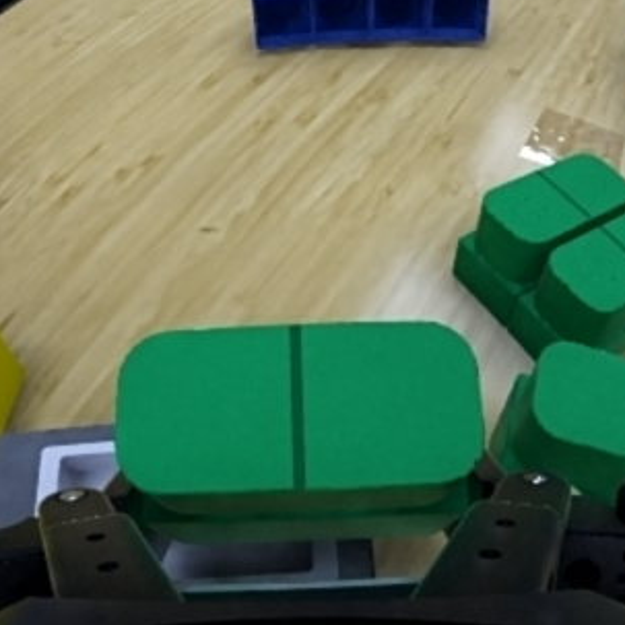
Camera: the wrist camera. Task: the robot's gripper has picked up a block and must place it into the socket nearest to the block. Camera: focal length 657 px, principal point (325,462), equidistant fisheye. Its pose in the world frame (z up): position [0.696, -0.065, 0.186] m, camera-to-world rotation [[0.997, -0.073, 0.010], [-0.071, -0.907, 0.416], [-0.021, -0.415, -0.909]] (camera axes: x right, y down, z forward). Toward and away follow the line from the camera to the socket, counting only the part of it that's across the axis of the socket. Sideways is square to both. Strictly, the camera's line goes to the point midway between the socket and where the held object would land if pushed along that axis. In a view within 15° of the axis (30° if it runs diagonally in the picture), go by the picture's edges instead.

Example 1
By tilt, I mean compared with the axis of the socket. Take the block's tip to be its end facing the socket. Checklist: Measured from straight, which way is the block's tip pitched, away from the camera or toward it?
The tip is pitched 11° away from the camera.
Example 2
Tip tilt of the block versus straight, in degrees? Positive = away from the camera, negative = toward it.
+11°
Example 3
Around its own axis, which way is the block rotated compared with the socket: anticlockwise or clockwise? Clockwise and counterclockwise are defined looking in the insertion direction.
Clockwise
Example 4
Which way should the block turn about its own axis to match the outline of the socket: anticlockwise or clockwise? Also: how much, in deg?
Anticlockwise, 2°
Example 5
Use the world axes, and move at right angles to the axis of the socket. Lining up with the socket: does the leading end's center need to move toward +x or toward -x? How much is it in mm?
-x, 34.0 mm
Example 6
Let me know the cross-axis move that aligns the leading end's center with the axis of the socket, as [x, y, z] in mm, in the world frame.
[-34.0, -3.9, 0.0]
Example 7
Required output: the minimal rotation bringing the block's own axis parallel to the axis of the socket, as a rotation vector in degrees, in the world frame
[-12, -1, 0]
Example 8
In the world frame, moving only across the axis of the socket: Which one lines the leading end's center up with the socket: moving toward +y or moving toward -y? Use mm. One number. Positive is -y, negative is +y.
3.9
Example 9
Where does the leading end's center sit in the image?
(306,477)
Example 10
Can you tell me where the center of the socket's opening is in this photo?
(176,510)
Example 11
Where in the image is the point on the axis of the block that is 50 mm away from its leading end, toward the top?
(299,418)
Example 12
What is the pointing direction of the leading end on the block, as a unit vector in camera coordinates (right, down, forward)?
[0.00, 0.22, 0.98]
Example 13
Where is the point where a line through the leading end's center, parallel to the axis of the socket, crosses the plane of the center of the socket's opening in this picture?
(307,487)
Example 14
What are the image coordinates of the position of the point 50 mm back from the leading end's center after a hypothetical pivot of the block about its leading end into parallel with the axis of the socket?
(293,365)
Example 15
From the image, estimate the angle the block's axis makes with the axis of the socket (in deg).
12°
